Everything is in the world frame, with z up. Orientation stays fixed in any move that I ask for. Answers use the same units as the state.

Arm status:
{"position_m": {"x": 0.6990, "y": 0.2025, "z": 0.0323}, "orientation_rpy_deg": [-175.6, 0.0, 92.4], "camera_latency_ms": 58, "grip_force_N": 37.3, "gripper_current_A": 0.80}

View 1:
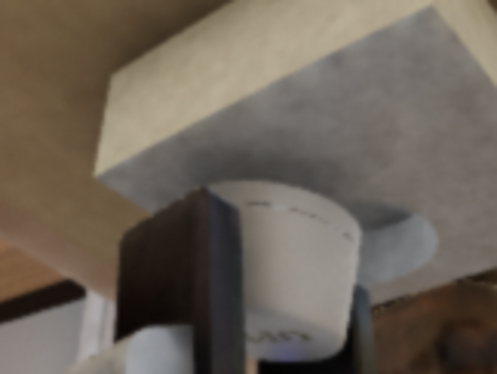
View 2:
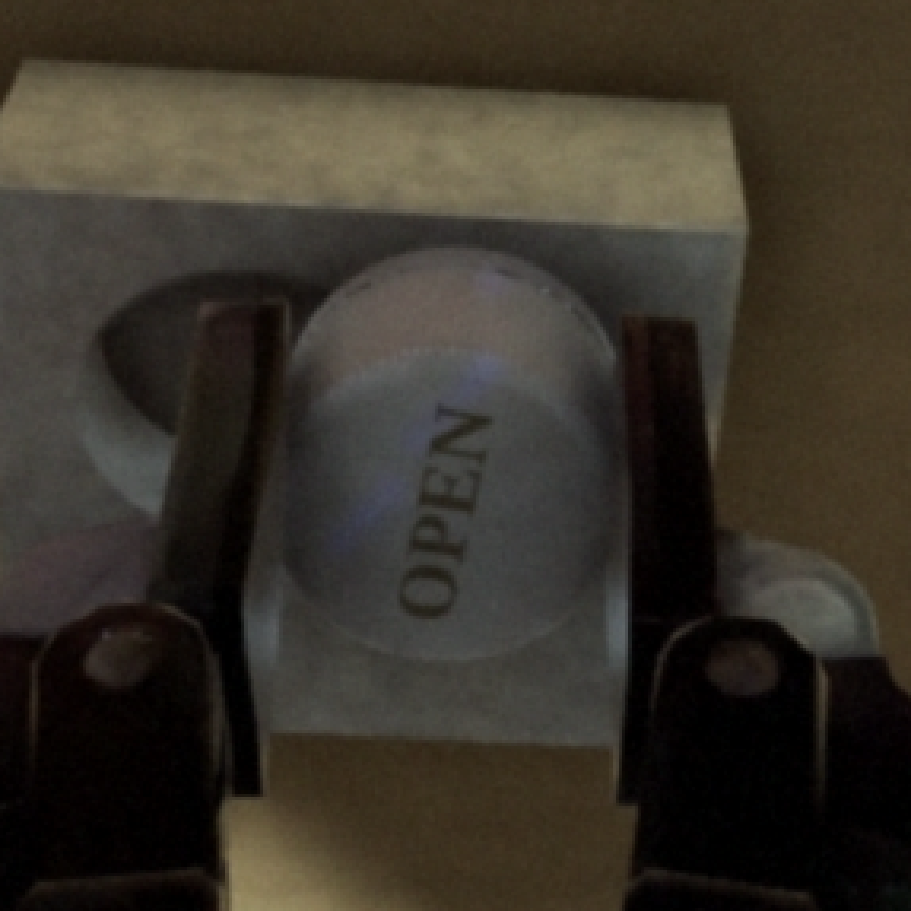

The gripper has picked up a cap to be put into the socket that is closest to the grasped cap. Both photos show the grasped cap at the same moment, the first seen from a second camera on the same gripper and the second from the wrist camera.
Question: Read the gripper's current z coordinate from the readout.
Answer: 0.0323 m
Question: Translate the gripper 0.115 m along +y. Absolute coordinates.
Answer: {"x": 0.6990, "y": 0.3175, "z": 0.0323}
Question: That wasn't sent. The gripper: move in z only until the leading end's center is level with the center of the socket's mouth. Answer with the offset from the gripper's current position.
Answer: {"x": 0.0000, "y": 0.0000, "z": -0.0029}
